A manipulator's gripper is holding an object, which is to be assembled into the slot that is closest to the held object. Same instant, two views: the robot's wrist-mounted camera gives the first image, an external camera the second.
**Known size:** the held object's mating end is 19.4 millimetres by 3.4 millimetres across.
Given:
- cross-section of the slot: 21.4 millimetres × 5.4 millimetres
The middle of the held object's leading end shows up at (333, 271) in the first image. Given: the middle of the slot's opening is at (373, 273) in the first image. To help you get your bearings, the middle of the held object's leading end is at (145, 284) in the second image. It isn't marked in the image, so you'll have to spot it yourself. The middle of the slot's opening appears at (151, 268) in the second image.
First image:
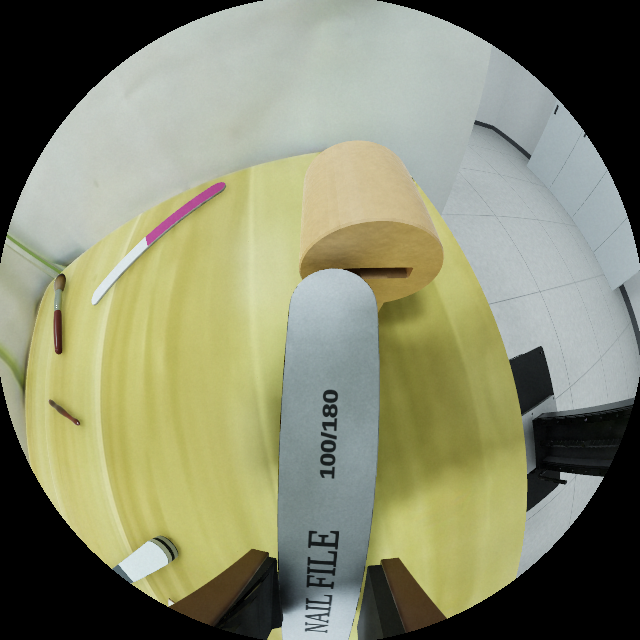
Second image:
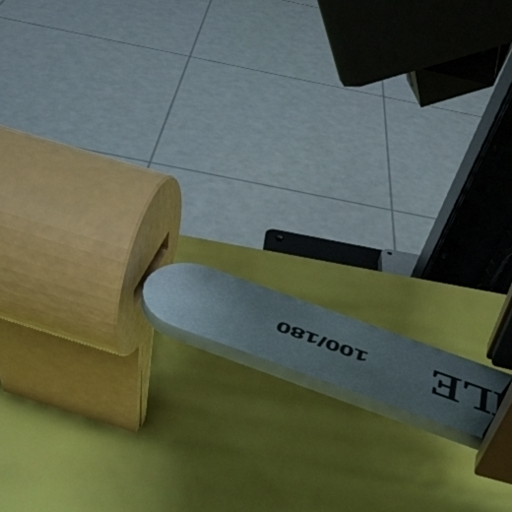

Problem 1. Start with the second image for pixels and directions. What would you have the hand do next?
Tilt the object's tail end 3 deg up in the image, pivoting on its leading end. Shift the object 3.5 mm up in the image and 11.1 mm away from the camera. Then push it straight in.

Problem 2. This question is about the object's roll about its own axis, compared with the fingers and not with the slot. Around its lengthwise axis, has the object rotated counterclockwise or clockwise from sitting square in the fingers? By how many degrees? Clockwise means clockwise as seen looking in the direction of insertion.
clockwise, 1 deg
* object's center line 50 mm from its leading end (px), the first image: (326, 494)
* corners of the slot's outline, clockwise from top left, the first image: (333, 269), (413, 267), (408, 278), (333, 280)
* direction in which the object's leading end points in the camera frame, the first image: [0.04, -0.94, 0.35]
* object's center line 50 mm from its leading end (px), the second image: (386, 371)
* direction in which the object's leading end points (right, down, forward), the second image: [-0.94, -0.34, 0.07]
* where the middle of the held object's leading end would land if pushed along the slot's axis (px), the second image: (134, 281)
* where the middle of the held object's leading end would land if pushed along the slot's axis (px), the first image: (333, 263)

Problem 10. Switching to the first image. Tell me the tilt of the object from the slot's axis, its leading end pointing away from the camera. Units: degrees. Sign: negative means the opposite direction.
-1
